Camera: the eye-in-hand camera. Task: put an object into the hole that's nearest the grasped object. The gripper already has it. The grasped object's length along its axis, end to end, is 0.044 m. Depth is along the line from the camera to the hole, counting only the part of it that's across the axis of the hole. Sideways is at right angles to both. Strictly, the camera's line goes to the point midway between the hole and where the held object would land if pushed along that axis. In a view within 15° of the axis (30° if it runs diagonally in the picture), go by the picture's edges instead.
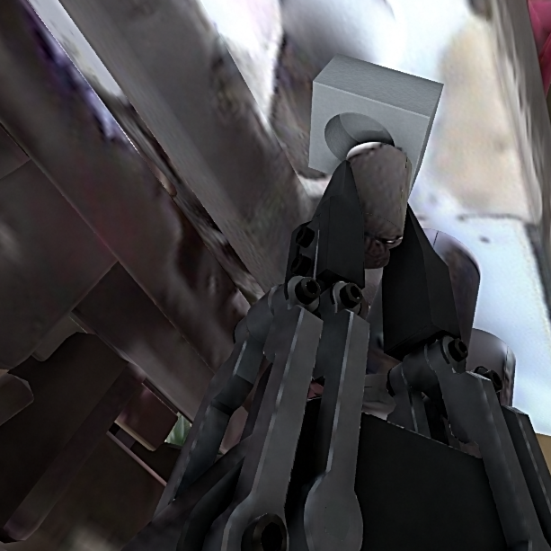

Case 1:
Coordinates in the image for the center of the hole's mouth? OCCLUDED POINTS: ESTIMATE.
[359, 142]

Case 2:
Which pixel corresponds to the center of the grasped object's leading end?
[380, 159]

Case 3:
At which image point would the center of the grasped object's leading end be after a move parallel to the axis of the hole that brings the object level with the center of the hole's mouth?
[383, 152]

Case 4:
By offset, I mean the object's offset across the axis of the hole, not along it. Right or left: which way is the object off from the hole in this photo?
It's off to the right.

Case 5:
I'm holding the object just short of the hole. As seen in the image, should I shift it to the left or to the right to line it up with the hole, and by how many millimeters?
To the left, 10.8 mm

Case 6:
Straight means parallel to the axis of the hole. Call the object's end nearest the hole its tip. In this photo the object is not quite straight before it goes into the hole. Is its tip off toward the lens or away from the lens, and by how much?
Toward the lens, 7°

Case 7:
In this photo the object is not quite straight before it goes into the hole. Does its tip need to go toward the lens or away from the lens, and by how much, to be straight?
Away from the lens, 7°

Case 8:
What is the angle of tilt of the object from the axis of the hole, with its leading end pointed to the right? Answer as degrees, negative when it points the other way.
-12
